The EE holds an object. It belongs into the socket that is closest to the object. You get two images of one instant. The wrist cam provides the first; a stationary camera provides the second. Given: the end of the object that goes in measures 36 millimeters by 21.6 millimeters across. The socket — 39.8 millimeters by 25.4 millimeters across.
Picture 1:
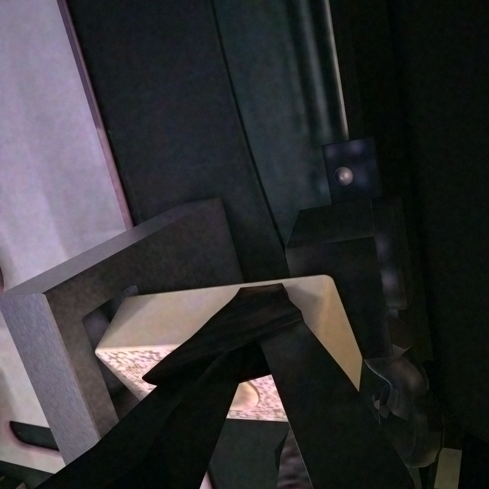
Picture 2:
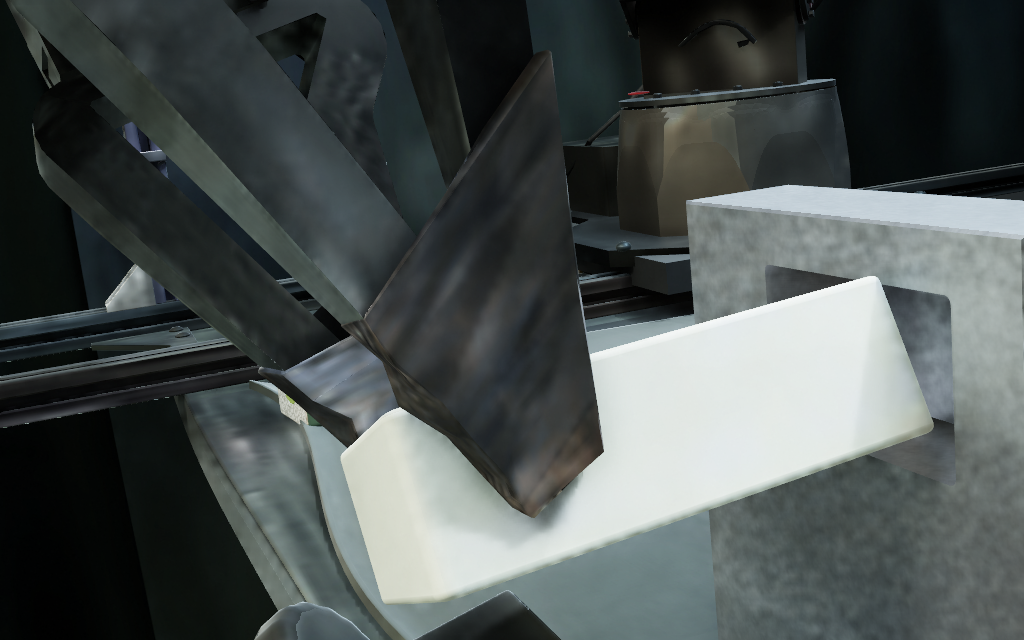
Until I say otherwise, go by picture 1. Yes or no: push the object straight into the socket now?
No. Tilt the object's back end 3 degrees down in the image and 2 degrees towards the camera, pivoting on its leading end. Turn it 23 degrees clockwise, as seen from its back end. Move the object 2.2 mm towards the camera. Then guide it straight in.

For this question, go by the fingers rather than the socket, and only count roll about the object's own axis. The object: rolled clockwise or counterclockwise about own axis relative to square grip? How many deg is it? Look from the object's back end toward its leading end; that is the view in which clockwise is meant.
8 degrees counterclockwise

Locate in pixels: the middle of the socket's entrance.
(129, 354)

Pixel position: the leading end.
(137, 356)

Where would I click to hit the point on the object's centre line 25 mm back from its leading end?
(201, 353)

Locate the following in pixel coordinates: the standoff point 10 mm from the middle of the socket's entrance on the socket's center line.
(153, 355)

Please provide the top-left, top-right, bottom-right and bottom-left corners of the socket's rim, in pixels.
(80, 318), (135, 282), (169, 384), (123, 431)

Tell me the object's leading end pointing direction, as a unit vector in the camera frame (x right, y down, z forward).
[-0.88, 0.14, 0.46]

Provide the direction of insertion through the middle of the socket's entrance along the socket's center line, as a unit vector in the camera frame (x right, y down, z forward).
[-0.86, 0.09, 0.50]

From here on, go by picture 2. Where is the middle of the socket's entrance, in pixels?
(851, 365)

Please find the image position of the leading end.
(836, 376)

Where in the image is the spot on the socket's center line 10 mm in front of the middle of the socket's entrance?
(793, 378)

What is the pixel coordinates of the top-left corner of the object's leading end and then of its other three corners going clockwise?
(750, 334), (883, 271), (942, 428), (796, 464)

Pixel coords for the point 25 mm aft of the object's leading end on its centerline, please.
(690, 422)

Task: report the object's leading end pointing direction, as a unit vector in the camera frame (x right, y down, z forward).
[0.90, -0.23, 0.38]

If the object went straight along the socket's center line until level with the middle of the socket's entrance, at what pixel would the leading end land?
(844, 374)

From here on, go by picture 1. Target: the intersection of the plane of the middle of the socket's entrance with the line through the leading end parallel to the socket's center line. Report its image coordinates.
(134, 356)

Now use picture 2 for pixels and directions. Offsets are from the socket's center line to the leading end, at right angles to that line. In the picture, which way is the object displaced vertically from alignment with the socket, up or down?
Down
